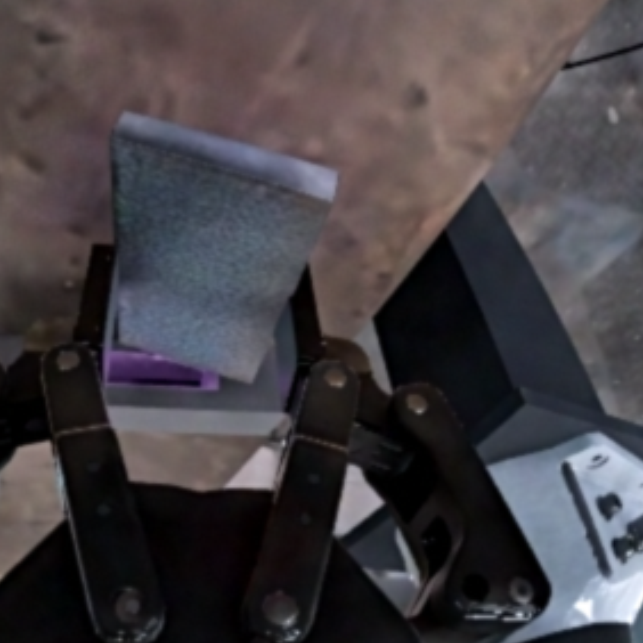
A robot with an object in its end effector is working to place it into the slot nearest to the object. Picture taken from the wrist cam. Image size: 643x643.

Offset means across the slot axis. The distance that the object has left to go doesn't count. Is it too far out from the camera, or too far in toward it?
Too far out from the camera, 4 mm.

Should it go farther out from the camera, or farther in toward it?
Farther in toward the camera, 4 mm.

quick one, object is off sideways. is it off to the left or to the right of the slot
to the right

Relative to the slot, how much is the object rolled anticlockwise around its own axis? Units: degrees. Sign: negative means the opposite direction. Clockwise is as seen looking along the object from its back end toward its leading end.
-15

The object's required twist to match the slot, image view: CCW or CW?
CCW

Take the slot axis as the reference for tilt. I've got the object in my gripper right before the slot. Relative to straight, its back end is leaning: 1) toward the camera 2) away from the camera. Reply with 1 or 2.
2

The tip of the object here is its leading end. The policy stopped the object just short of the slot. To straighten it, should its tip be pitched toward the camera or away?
Its tip should be pitched away from the camera.

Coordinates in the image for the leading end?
(188, 354)

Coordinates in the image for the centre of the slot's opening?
(138, 369)

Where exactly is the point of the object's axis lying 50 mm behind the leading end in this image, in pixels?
(202, 286)

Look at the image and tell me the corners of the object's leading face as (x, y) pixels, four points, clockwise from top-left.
(126, 323), (256, 362), (251, 384), (118, 344)

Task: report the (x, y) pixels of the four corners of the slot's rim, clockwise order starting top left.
(69, 350), (208, 357), (208, 387), (66, 380)

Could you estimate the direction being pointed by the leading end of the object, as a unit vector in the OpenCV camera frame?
[-0.04, 0.43, 0.90]

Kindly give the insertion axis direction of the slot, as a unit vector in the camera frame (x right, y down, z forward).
[-0.03, 0.37, 0.93]

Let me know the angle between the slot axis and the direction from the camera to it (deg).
16°

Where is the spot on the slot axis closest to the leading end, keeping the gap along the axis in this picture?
(137, 360)

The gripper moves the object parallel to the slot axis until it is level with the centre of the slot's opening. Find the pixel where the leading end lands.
(186, 363)
